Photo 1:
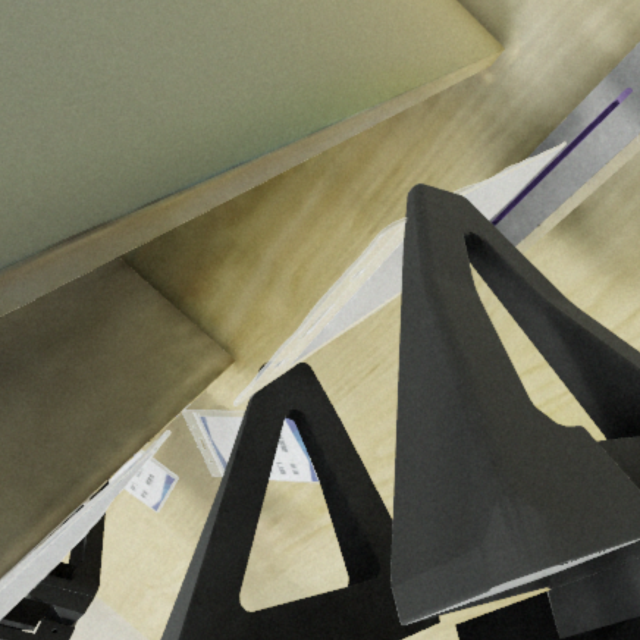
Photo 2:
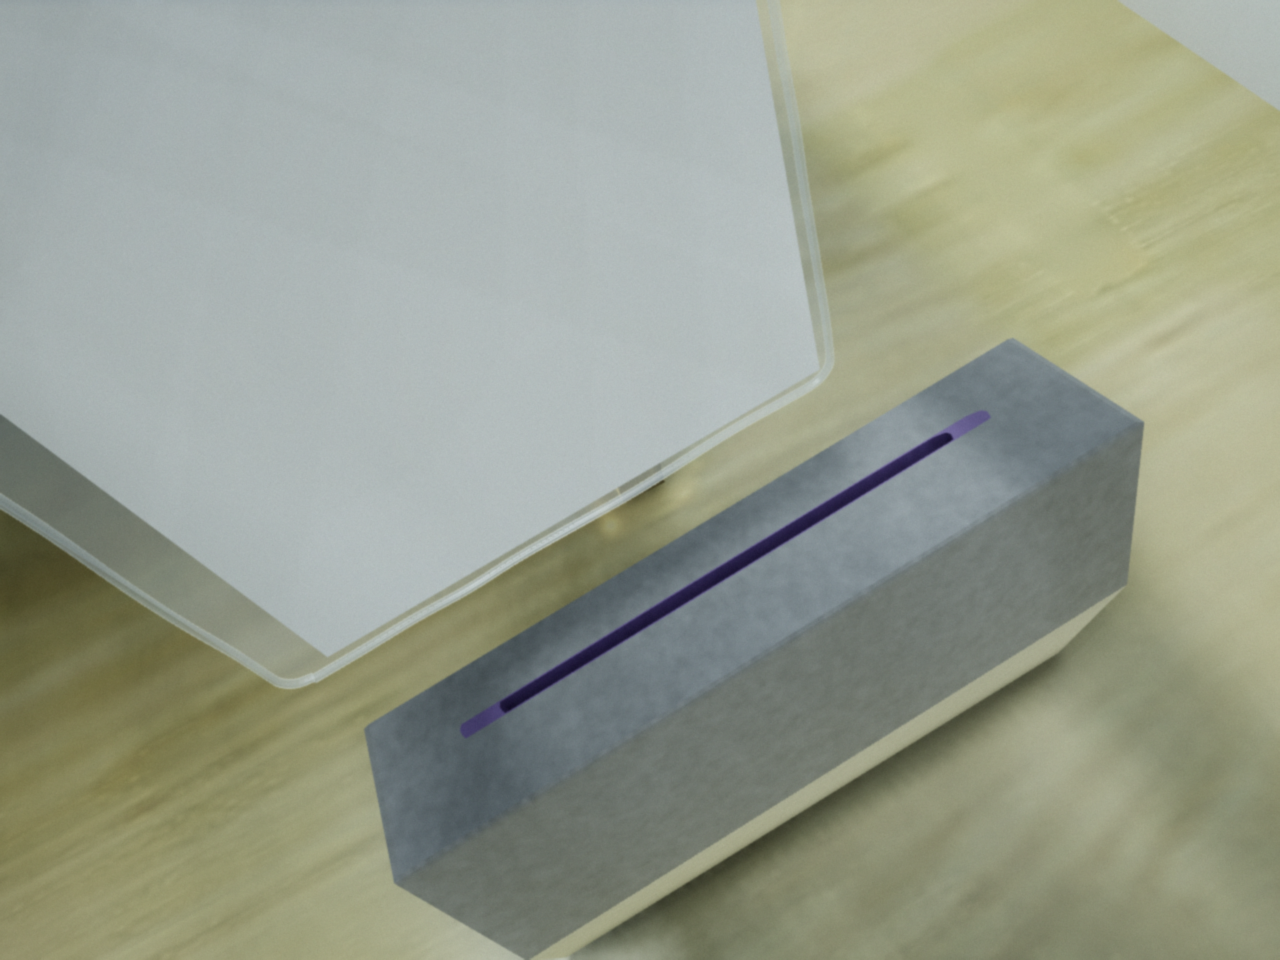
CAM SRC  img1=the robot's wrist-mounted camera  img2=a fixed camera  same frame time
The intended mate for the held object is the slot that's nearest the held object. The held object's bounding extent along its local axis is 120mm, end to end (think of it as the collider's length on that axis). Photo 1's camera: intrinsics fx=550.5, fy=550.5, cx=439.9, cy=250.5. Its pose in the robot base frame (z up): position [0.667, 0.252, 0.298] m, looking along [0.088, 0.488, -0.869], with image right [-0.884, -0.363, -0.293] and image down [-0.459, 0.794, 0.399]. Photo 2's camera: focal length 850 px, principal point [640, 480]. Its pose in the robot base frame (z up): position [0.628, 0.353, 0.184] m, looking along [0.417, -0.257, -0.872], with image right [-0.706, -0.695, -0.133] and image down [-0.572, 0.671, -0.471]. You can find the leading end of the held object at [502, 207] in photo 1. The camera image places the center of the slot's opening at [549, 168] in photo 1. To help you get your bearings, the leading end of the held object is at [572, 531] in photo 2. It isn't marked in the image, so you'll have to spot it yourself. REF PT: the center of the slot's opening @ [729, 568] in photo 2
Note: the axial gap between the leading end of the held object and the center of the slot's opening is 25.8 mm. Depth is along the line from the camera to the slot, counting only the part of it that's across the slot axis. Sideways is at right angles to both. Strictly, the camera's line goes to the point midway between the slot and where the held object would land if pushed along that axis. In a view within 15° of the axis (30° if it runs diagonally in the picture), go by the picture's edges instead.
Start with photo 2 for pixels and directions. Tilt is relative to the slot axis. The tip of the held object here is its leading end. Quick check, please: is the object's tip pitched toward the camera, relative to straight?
No
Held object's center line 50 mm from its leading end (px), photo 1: [443, 243]
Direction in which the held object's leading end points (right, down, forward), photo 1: [0.48, -0.30, 0.83]
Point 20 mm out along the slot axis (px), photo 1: [529, 173]
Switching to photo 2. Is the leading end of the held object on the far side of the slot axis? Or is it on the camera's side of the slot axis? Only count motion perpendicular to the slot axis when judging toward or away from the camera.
Camera's side
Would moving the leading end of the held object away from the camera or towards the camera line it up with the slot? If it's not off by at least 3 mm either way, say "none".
Away
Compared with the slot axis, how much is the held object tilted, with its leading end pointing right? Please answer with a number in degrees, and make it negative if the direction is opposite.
-1
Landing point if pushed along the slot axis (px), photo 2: [644, 641]
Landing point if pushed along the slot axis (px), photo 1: [529, 198]
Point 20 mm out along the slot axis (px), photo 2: [688, 479]
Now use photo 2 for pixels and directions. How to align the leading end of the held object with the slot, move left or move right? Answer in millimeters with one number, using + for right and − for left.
15.7
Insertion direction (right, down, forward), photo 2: [0.34, 0.64, 0.69]
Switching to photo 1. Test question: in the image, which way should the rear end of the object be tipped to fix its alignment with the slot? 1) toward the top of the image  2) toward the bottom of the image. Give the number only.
1
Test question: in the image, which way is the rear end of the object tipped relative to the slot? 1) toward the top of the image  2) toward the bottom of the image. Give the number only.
2
